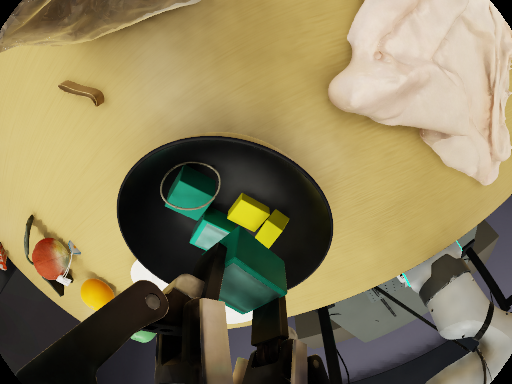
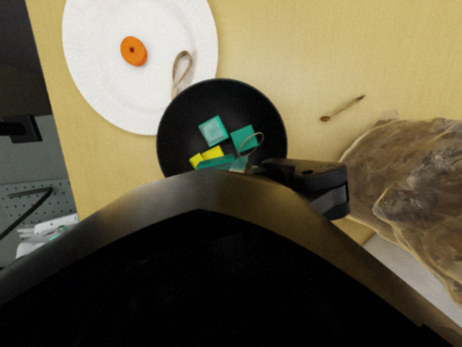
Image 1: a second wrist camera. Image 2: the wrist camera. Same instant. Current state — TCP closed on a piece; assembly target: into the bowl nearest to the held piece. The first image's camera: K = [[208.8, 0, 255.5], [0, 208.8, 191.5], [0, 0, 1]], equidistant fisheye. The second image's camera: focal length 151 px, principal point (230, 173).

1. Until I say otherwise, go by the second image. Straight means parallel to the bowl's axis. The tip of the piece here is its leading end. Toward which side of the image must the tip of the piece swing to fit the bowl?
Right

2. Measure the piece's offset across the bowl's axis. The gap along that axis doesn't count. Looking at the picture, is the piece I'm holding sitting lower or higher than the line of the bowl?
lower
